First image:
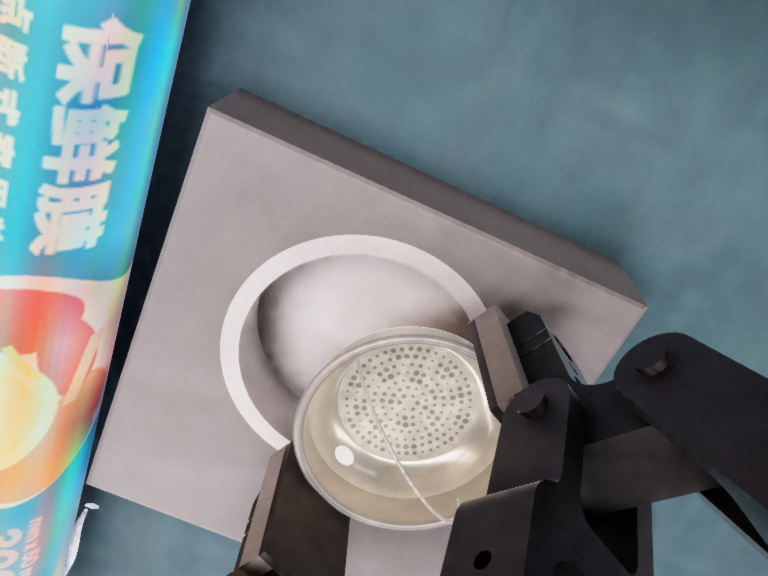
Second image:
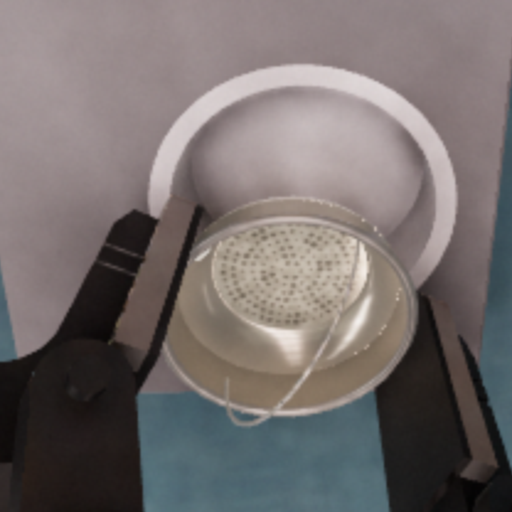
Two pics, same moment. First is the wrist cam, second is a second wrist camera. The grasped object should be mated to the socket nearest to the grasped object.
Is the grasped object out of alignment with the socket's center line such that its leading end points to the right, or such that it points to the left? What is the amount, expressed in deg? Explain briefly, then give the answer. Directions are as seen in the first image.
Leading end at (408, 402)
30 mm back along its center line: (414, 486)
If it were straight, that would be at (403, 488)
The difference has a component of 10.1 px to the right
At about 5.07 px/mm, that's 10.1 / 5.07 = 2.0 mm
Its back end leans asin(2.0 / 30) = 4° that way, so its leading end points to the left
Final answer: 4° left

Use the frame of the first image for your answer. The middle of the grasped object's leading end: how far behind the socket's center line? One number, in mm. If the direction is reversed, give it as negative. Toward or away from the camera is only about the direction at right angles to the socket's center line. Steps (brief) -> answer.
The first image: leading end at (408, 402), socket at (358, 366)
The second image: leading end at (291, 269), socket at (304, 209)
Let g be the gap along the axis, d the offset away from the first image's camera, and s the offset to the right in the first image
s ≈ 12.9 mm
In the first image it looks 6.0 mm out along the axis: 0.53 g + 0.85 d - 0.06 s = 6.0
In the second image it looks -1.5 mm across the axis (right is positive): -0.92 d + 0.39 s = -1.5
Solving: g = 1.4 mm, d = 7.1 mm
Final answer: 7.1

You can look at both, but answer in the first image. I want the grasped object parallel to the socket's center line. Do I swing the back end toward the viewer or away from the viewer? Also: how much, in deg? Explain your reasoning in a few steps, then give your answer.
If it were straight, the grasped object would be seen about 34° from end-on
It's seen about 33° from end-on
Its back end leans 34 - 33 = 1° toward the viewer, so its leading end points away from the viewer
Final answer: 1° away
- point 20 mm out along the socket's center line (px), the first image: (348, 416)
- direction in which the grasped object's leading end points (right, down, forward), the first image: [0.00, -0.40, 0.92]
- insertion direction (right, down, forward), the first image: [0.07, -0.42, 0.91]
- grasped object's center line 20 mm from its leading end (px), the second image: (288, 346)
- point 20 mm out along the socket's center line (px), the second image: (298, 272)
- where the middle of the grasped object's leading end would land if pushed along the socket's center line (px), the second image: (291, 265)
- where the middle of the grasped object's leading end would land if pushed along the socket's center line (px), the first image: (409, 398)

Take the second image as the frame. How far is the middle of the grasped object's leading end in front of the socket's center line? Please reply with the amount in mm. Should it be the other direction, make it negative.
-14.7

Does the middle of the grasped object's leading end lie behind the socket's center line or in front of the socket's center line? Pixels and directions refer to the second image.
behind
